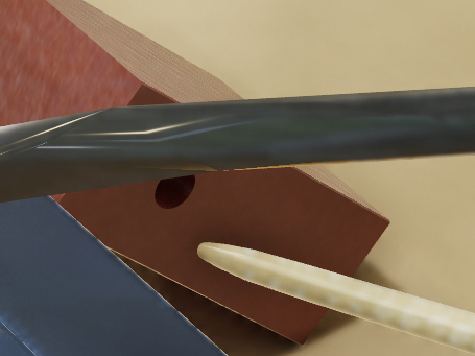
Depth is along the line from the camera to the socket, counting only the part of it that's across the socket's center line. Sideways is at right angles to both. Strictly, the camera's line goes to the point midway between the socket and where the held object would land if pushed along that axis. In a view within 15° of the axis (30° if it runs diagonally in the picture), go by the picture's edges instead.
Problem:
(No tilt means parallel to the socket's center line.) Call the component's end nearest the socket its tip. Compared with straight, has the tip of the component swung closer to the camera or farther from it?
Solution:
farther
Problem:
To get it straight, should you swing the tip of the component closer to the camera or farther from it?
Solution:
closer
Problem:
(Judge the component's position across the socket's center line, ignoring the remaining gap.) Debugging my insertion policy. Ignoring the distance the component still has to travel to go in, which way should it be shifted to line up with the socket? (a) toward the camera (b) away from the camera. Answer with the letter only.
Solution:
a
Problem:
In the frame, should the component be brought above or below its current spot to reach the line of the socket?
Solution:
Above
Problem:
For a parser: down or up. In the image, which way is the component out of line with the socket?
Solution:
down
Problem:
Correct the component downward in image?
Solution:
No
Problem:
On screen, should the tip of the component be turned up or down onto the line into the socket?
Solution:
up
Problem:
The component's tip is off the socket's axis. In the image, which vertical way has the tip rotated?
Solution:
Down
